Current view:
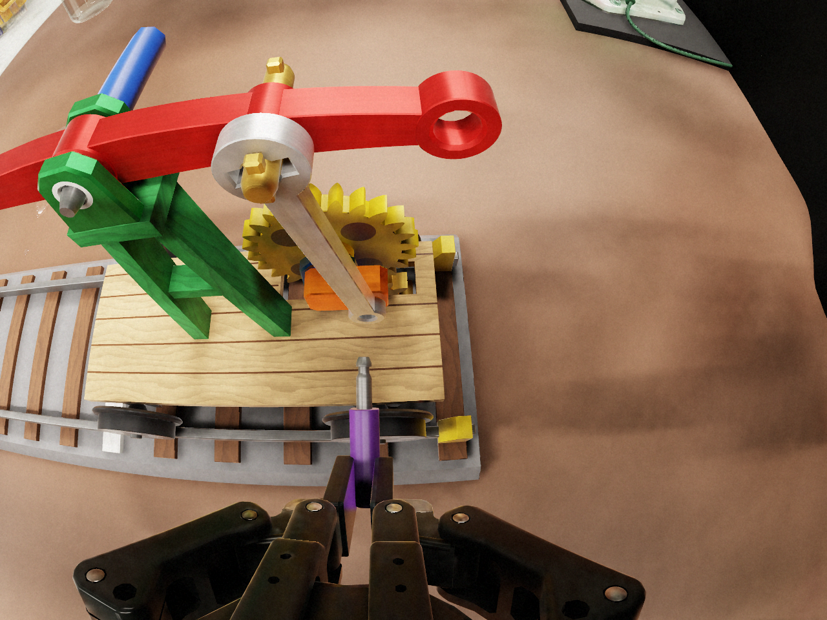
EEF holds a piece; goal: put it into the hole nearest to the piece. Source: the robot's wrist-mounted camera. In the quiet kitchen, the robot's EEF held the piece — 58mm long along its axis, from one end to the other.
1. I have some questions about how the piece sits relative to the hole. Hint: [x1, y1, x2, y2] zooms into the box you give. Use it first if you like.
[260, 250, 450, 440]
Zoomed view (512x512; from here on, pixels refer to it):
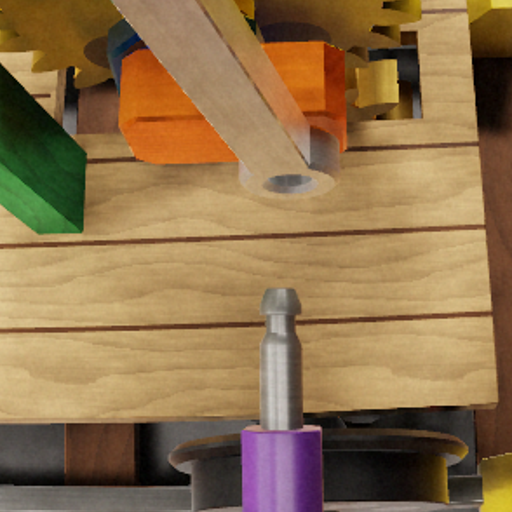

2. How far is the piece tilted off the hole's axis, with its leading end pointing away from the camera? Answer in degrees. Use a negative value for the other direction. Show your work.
If it were straight, the piece would be seen about 76° from end-on
It's seen about 89° from end-on
Its tail end leans 89 - 76 = 13° away from the camera, so its leading end points towards the camera
Answer: -13

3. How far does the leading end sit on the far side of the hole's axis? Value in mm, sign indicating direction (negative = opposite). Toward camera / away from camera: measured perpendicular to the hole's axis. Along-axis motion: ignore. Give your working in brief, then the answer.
Leading end at (280,288), hole at (289,183)
Gap along the axis ≈ 16.8 mm
Pushed straight in, it lands at (278,175)
Its miss has a component of 8.2 px towards the camera
Scale that way ≈ 2.3 px/mm
Offset = 8.2 / 2.3 = 3.6 mm
Answer: -3.6

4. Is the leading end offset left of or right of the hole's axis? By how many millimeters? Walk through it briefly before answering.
Leading end at (280,288), hole at (289,183)
Gap along the axis ≈ 16.8 mm
Pushed straight in, it lands at (278,175)
Its miss has a component of 11.6 px left
Scale that way ≈ 6.82 px/mm
Offset = 11.6 / 6.82 = 1.7 mm
Answer: left, 1.7 mm

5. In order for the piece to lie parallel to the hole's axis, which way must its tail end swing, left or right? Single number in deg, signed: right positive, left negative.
1

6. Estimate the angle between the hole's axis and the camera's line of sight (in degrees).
71°

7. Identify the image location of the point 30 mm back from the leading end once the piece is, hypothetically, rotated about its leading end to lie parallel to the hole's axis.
(287,502)
